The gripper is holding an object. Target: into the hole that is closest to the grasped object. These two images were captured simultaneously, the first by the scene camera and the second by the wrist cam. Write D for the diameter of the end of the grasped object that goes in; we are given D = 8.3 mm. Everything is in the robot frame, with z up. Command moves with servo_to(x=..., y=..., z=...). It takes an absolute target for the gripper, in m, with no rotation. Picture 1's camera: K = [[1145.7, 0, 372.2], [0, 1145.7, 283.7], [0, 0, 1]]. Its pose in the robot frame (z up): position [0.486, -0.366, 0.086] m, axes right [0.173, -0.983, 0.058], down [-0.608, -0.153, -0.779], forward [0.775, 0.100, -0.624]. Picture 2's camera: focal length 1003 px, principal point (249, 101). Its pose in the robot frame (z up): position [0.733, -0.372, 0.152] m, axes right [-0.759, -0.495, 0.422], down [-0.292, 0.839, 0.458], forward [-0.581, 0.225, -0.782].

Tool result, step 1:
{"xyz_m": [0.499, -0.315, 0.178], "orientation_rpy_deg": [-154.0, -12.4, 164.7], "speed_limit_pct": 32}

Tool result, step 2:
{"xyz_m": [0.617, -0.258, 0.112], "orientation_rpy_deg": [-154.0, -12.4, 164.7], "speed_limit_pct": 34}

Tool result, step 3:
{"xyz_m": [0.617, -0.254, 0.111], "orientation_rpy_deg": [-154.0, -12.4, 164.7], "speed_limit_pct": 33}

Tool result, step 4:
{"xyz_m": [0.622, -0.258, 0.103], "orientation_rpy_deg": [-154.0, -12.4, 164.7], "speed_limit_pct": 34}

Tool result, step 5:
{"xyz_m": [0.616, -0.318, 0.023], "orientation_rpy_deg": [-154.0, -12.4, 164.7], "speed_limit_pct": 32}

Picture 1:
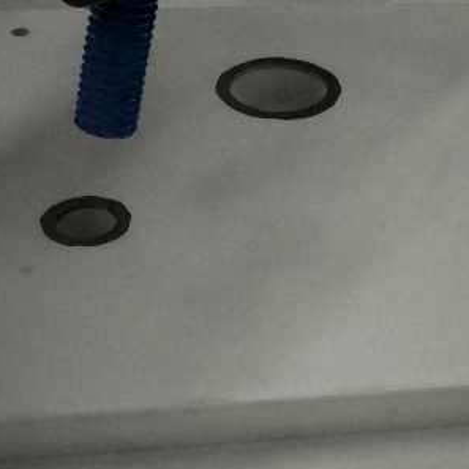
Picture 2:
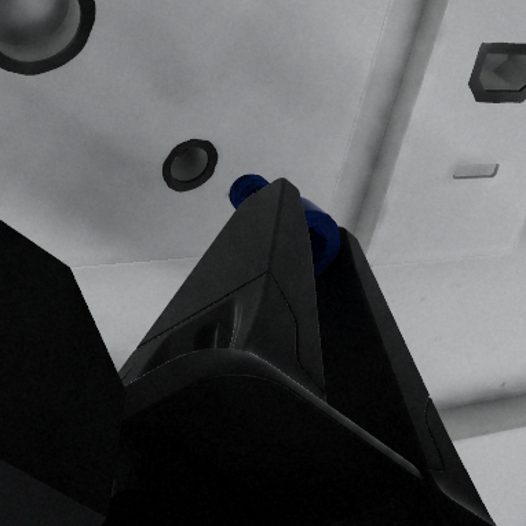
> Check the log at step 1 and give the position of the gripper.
[0.499, -0.315, 0.178]
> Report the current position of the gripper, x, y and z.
[0.616, -0.318, 0.023]
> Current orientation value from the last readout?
[-154.0, -12.4, 164.7]
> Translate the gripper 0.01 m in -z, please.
servo_to(x=0.616, y=-0.318, z=0.013)
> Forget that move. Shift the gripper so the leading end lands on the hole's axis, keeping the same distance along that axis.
servo_to(x=0.619, y=-0.312, z=0.023)
